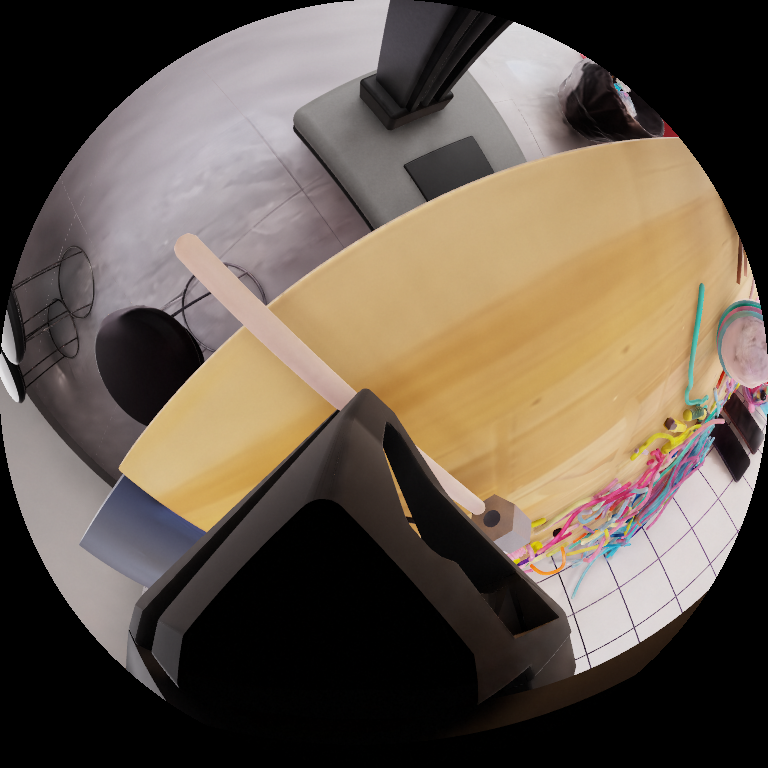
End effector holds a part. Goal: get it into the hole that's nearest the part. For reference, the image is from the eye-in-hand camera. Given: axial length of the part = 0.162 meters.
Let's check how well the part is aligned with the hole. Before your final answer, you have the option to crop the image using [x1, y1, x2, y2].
[430, 460, 530, 560]
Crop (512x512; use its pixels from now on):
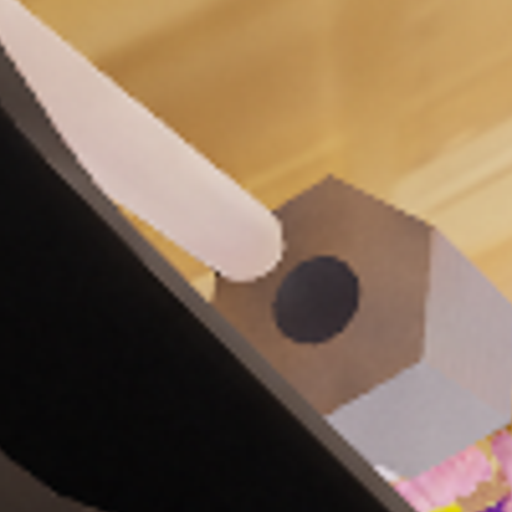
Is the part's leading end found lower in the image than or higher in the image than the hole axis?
higher
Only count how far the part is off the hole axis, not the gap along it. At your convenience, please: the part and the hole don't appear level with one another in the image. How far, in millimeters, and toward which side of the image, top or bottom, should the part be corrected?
Toward the bottom, 5.7 mm
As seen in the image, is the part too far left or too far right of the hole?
Too far left
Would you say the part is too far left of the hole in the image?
Yes
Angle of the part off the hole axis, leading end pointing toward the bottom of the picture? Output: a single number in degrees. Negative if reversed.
3
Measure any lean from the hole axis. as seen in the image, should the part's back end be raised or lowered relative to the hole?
it should be lowered.
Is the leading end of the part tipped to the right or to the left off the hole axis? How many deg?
0°
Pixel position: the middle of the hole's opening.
[316, 300]
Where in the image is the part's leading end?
[259, 253]
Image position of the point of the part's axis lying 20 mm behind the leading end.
[172, 186]
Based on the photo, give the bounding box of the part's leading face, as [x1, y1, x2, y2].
[231, 224, 288, 283]
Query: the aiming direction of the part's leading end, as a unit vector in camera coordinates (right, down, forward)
[0.64, 0.63, 0.43]
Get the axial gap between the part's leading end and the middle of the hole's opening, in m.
0.0039 m
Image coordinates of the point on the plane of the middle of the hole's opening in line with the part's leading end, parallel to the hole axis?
[273, 263]
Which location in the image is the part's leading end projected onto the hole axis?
[303, 291]
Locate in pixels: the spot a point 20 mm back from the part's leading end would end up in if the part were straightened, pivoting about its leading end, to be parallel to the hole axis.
[175, 194]
